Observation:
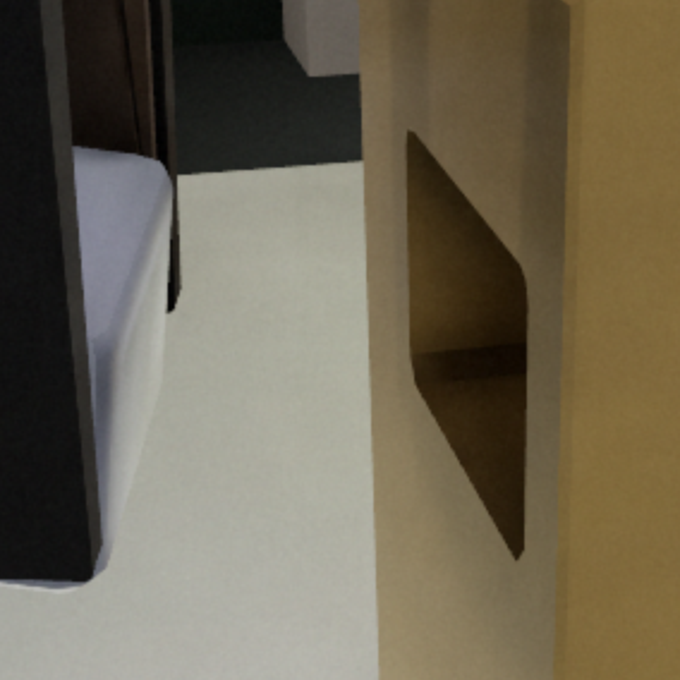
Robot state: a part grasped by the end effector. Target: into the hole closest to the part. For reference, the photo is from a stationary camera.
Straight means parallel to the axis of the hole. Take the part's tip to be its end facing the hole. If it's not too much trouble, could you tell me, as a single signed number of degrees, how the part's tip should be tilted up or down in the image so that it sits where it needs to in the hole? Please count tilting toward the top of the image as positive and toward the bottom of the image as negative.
+13°
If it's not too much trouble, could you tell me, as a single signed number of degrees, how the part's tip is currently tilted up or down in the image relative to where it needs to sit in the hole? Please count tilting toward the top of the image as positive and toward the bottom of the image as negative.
-13°
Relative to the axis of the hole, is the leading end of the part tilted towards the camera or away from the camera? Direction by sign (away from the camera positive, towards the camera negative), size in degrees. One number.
-9
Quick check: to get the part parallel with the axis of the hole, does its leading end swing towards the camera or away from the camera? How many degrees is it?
Away, 9°
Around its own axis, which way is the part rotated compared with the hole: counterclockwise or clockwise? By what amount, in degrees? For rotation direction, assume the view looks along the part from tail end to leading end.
Clockwise, 3°
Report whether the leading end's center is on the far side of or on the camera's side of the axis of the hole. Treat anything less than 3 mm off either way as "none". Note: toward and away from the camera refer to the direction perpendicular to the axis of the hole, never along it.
Camera's side
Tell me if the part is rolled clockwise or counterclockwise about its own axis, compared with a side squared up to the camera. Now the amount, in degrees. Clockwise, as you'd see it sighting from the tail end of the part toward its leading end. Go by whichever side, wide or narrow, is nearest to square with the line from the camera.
Clockwise, 25°
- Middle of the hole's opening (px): x=460, y=333
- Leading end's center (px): x=141, y=366
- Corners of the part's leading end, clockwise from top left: x=178, y=154, x=165, y=385, x=100, y=606, x=110, y=341
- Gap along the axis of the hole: 22.0 mm
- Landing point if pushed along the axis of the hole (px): x=475, y=333
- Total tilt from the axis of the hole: 16°
